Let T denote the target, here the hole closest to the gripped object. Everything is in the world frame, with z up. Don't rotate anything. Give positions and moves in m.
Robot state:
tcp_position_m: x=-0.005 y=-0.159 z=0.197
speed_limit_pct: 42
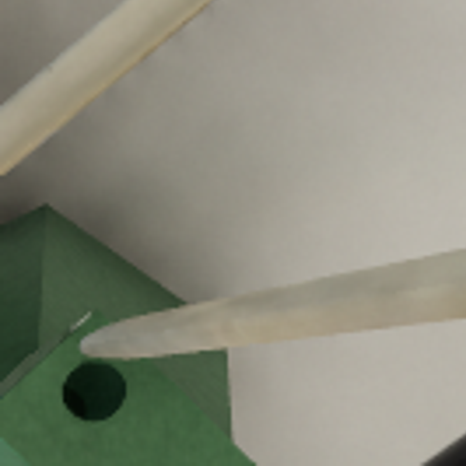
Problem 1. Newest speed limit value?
42%
